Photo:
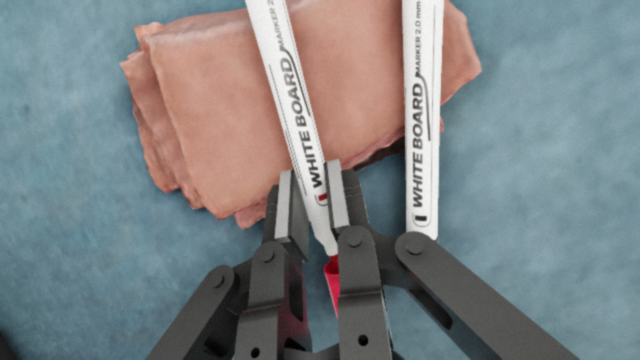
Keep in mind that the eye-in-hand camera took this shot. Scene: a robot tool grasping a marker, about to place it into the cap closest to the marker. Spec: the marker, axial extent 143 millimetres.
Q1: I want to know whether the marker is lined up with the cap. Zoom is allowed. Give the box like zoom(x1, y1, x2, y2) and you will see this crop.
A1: zoom(280, 190, 390, 300)
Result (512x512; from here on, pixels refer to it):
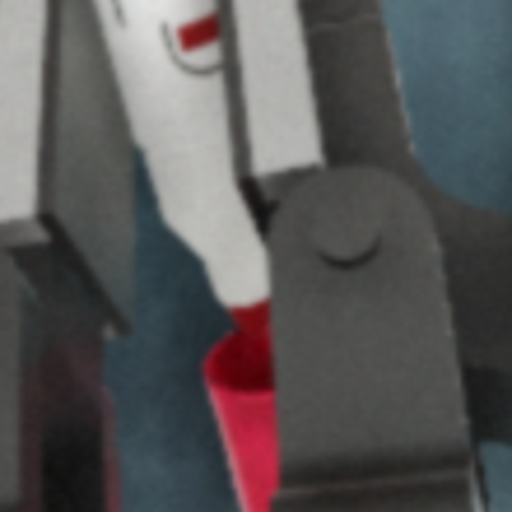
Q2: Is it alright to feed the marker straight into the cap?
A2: Yes. It's lined up and straight, so guide it straight in.
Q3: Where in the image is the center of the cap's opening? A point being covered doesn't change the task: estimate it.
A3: (267, 355)
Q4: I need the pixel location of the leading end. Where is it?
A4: (258, 336)
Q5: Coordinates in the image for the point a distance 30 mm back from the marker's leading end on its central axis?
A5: (191, 88)
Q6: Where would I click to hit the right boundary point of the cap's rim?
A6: (323, 338)
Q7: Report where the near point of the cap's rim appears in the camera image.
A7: (277, 389)
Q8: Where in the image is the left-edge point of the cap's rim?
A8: (210, 372)
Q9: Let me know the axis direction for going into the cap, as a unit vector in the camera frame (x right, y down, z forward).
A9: [0.26, 0.93, 0.27]
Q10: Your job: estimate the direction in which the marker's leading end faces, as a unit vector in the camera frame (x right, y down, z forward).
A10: [0.24, 0.93, 0.28]
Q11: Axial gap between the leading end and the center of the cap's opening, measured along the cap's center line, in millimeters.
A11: 3.8 mm
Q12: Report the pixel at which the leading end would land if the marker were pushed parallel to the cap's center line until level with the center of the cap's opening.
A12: (267, 365)
